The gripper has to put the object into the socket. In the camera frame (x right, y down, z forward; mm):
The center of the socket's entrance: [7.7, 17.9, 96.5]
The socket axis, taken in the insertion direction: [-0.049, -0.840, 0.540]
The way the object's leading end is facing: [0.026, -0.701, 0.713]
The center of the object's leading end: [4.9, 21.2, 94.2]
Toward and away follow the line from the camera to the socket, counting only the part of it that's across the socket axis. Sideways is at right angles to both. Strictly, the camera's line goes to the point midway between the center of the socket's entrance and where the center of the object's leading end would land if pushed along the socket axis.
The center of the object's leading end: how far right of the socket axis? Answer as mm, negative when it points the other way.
-2.9
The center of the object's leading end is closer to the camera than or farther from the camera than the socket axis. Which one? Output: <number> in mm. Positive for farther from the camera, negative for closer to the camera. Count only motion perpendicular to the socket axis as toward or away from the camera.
-0.4
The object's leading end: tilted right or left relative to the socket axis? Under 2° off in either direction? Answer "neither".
right
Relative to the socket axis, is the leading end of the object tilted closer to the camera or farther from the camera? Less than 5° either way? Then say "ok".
farther
